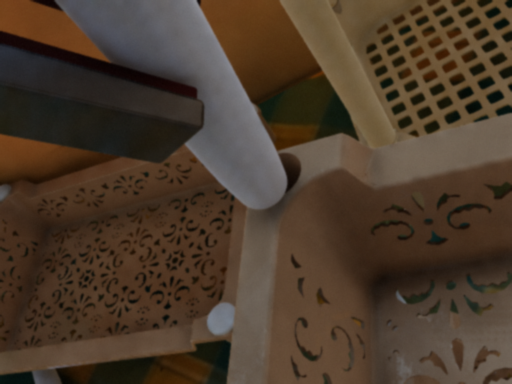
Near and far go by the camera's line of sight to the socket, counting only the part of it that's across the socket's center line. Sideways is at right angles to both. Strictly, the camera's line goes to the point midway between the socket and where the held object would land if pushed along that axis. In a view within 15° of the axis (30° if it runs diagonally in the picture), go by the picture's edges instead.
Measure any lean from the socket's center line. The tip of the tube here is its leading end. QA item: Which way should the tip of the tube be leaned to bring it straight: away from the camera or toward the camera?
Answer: The tip should be leaned 21° toward the camera.
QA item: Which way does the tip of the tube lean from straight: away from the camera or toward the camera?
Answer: The tip leans 21° away from the camera.
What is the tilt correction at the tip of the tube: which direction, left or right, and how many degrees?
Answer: Right, 3°
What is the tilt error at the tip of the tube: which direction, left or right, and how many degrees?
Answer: Left, 3°
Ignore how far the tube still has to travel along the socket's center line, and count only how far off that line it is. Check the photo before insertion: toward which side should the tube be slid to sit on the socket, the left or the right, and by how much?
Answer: The right, 5 mm
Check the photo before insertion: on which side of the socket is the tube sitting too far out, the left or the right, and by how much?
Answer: The left, 5 mm
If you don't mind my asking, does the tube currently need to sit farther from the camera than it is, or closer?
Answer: farther
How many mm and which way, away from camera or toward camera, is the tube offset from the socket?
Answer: 6 mm toward the camera.
